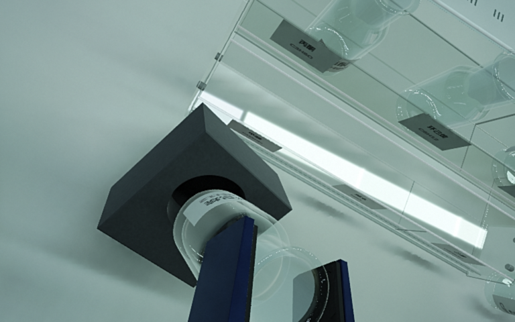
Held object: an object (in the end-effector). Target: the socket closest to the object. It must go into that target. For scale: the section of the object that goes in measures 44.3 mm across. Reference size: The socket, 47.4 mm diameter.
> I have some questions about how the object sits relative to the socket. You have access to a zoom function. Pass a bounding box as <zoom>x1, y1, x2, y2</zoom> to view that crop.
<zoom>100, 72, 350, 322</zoom>
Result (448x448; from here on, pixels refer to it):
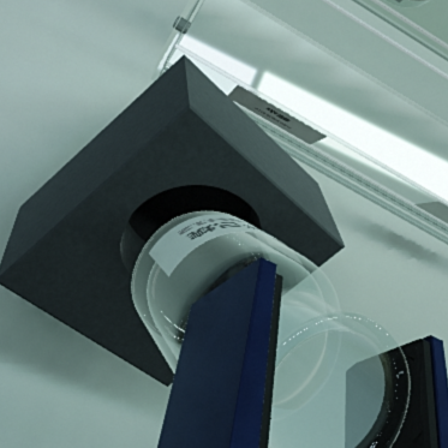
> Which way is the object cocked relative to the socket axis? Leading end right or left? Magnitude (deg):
14.7° left
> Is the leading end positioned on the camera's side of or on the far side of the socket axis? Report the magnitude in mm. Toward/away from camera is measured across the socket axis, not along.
3 mm to the far side
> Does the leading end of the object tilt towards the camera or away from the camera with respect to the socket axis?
away
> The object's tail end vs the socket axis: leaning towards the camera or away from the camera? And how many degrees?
20.5° towards
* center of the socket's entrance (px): (193, 246)
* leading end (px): (200, 276)
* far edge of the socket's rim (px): (198, 301)
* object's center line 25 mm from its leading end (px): (225, 301)
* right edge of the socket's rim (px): (264, 239)
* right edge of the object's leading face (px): (263, 263)
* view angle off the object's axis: 23.5°
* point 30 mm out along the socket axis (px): (198, 307)
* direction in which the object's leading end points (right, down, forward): [-0.40, -0.11, 0.91]
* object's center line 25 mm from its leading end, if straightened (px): (205, 332)
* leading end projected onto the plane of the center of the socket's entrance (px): (198, 253)
